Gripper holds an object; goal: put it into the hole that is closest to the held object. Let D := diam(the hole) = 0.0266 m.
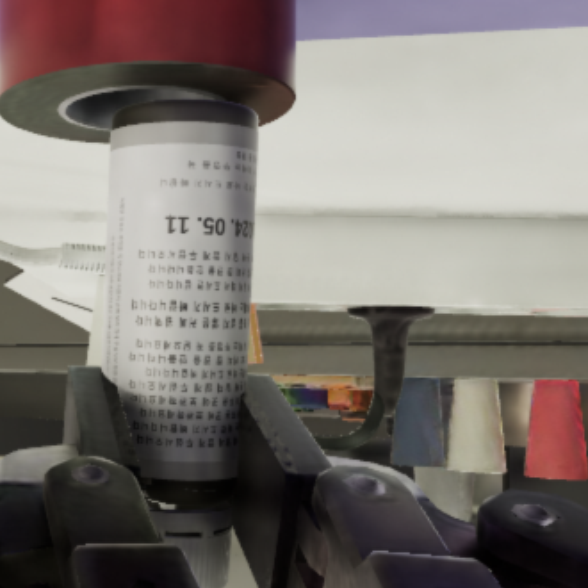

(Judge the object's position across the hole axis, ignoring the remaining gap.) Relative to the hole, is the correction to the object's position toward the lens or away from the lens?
Away from the lens

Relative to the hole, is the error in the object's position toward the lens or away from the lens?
Toward the lens

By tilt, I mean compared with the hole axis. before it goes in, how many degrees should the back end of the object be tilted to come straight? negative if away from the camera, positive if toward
+4.8°

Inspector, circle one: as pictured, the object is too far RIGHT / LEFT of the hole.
Right
